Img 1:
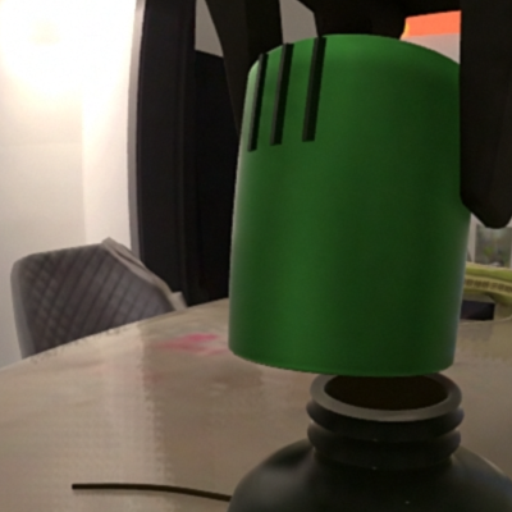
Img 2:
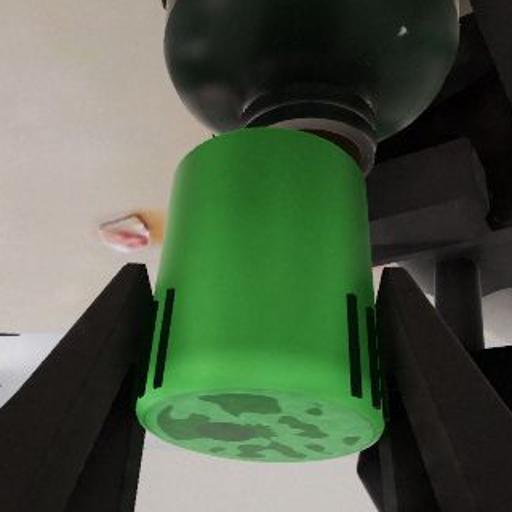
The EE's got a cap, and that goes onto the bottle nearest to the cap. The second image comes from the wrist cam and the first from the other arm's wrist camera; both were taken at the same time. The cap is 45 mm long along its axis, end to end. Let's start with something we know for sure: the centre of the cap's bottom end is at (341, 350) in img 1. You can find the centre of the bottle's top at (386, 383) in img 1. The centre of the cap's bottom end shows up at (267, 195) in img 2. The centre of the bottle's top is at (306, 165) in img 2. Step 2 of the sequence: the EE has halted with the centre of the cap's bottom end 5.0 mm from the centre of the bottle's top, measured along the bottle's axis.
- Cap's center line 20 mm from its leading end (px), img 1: (351, 227)
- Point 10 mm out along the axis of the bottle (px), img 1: (389, 323)
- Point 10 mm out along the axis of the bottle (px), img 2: (306, 210)
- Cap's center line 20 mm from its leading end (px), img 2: (263, 285)
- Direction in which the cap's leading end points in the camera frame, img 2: [0.08, -0.82, 0.56]
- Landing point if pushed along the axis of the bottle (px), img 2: (267, 173)
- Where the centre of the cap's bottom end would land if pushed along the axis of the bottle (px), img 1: (340, 378)

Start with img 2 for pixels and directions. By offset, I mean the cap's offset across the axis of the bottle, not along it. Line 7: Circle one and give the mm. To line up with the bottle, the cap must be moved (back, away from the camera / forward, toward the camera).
Forward, toward the camera, 3 mm

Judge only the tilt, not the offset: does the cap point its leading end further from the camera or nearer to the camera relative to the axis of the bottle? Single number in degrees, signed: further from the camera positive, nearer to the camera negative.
7

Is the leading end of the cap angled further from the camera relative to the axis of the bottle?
Yes
